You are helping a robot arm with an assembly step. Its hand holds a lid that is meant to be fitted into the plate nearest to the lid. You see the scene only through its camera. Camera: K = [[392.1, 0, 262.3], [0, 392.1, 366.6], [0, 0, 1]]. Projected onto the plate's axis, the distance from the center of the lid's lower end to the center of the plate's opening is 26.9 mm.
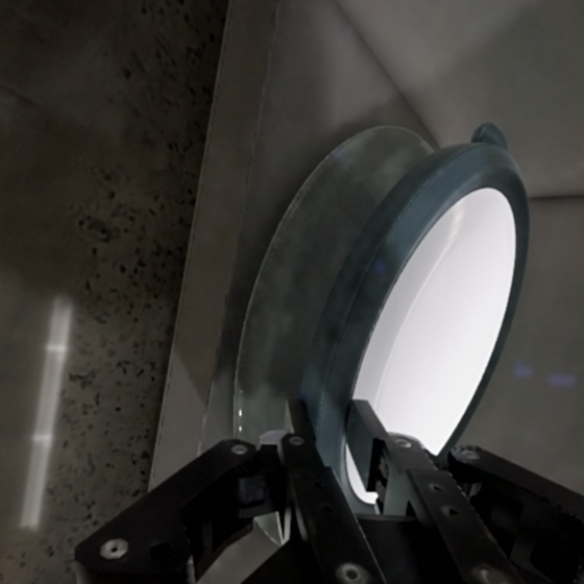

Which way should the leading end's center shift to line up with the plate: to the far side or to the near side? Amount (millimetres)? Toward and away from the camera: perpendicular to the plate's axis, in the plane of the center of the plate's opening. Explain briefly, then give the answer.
Leading end at [423, 346], plate at [384, 356]
Gap along the axis ≈ 26.9 mm
Pushed straight in, it lands at [382, 338]
Its miss has a component of 6.3 px to the near side
Scale that way ≈ 0.66 px/mm
Offset = 6.3 / 0.66 = 9.5 mm
Final answer: 9.5 mm to the far side

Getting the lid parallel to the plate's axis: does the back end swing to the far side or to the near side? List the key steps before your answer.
If it were straight, the lid would be seen about 70° from end-on
It's seen about 69° from end-on
Its back end leans 70 - 69 = 1° to the near side, so its leading end points to the far side
Final answer: far side

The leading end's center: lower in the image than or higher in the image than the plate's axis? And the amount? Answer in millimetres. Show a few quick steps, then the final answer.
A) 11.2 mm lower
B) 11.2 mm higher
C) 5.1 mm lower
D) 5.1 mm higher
Leading end at [423, 346], plate at [384, 356]
Gap along the axis ≈ 26.9 mm
Pushed straight in, it lands at [382, 338]
Its miss has a component of 17.2 px toward the top of the picture
Scale that way ≈ 1.54 px/mm
Offset = 17.2 / 1.54 = 11.2 mm
Final answer: B

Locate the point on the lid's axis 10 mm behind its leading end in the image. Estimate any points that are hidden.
[439, 351]

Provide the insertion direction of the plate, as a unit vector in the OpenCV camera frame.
[-0.73, -0.22, 0.65]

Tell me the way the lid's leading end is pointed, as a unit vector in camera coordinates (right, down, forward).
[-0.68, -0.34, 0.65]

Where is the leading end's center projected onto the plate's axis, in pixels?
[424, 365]
